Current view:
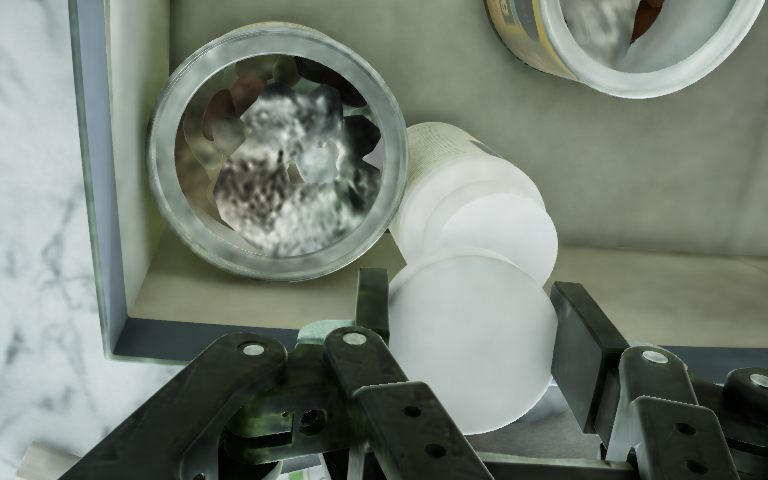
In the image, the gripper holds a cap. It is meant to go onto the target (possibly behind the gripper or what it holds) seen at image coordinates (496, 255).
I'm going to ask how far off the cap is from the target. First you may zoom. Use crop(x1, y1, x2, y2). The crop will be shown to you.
crop(190, 40, 630, 480)
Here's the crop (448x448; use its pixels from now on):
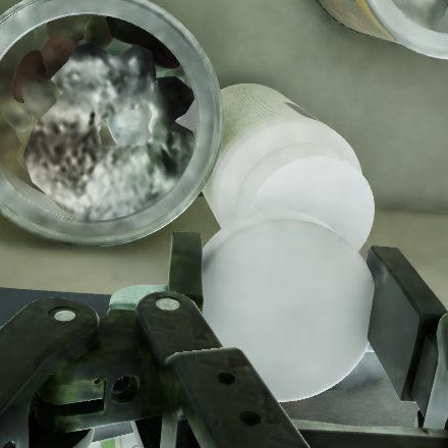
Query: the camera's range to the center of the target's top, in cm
20.3 cm
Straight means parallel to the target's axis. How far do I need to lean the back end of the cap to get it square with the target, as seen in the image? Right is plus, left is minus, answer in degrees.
7°
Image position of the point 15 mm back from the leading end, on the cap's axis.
x=283, y=313
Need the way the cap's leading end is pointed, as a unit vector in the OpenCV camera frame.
[-0.04, -0.15, 0.99]
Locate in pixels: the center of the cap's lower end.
x=274, y=295
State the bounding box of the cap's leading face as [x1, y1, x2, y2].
[187, 209, 360, 377]
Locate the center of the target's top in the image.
x=311, y=219
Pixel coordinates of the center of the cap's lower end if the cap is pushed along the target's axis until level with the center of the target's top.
x=249, y=252
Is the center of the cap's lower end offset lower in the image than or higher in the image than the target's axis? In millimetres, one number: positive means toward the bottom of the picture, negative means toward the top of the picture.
9.7
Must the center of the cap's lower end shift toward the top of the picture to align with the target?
yes
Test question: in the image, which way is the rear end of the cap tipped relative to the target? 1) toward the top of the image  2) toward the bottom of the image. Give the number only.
1
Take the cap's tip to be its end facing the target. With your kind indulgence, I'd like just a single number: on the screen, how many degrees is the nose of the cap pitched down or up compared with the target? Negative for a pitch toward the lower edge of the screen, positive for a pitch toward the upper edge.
-12°
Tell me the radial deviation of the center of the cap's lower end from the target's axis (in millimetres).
21.6 mm
